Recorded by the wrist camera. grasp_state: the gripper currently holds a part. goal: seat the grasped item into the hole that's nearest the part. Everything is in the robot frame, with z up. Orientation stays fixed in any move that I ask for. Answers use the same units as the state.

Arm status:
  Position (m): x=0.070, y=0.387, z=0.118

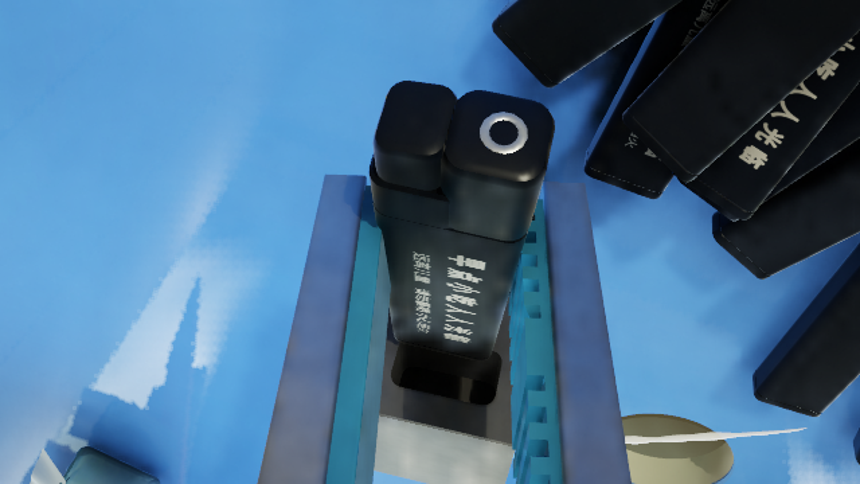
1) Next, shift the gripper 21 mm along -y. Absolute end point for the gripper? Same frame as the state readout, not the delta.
x=0.070, y=0.366, z=0.118
